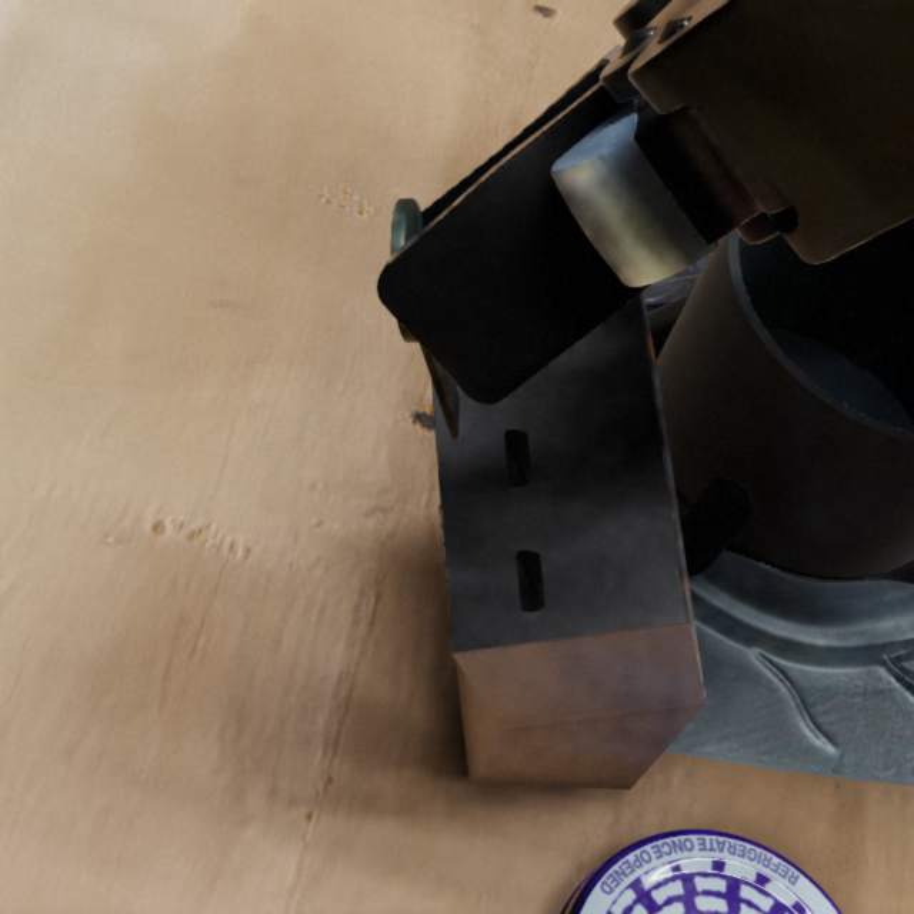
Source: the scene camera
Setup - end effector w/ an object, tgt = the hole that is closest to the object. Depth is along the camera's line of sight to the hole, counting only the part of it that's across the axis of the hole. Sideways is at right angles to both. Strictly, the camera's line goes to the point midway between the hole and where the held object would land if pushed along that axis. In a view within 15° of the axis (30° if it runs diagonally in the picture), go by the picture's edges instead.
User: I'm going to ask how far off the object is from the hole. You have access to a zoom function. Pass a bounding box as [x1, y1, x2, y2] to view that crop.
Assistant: [400, 340, 600, 540]
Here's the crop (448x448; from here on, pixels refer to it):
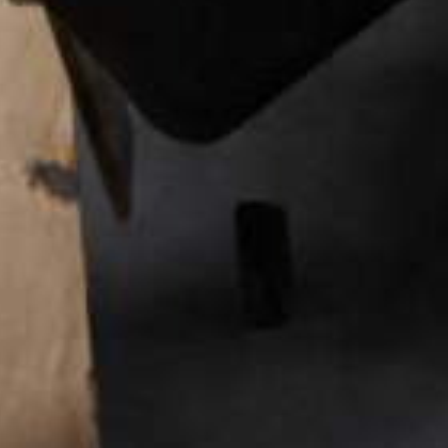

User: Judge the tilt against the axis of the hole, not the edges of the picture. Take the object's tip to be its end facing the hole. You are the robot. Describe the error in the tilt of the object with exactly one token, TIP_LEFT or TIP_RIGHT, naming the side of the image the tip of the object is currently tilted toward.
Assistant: TIP_LEFT

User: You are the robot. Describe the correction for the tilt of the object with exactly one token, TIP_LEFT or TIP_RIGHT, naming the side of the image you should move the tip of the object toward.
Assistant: TIP_RIGHT

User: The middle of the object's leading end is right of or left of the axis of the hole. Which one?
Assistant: left

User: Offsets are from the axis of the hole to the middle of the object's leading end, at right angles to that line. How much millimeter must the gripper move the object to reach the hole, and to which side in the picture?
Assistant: 6.6 mm to the right

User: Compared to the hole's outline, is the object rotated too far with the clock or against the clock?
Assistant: with

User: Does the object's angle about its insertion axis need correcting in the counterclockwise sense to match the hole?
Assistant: Yes.
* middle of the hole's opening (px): (265, 264)
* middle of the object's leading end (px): (126, 176)
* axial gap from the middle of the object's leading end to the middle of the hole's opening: 19.9 mm
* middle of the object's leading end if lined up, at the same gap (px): (218, 151)
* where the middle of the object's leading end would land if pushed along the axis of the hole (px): (178, 286)
